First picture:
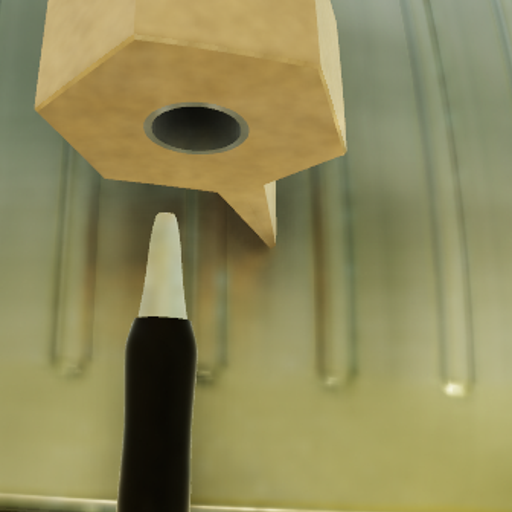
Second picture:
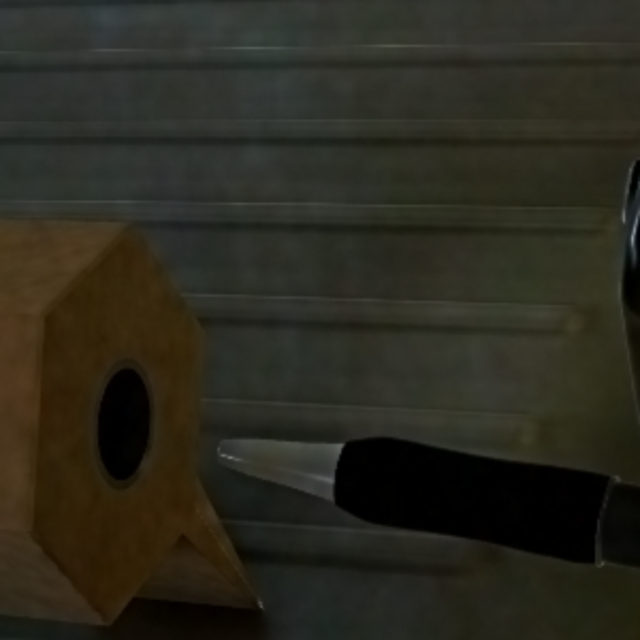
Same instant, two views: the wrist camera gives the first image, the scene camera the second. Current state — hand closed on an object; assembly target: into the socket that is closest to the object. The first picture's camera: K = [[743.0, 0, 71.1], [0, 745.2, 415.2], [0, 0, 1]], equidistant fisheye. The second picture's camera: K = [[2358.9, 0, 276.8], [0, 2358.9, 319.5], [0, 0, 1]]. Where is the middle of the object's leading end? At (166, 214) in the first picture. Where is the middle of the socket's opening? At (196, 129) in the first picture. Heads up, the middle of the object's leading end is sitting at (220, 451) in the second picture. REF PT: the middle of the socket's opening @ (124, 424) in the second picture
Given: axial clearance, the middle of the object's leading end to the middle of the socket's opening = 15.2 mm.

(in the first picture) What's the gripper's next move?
Tilt the object's back end 9° nearer to the camera, pivoting on its leading end. Shift the object 4.2 mm to the right. Then push it straight in.
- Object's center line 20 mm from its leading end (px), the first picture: (161, 346)
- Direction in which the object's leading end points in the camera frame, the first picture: [0.05, -1.00, -0.02]
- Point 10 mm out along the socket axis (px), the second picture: (195, 428)
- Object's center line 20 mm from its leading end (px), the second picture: (375, 479)
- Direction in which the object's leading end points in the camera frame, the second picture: [-0.94, -0.15, 0.30]
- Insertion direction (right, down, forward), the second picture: [-0.91, -0.04, 0.41]
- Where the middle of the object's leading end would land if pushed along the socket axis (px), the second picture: (110, 443)
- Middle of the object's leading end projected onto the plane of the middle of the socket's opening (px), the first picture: (169, 127)
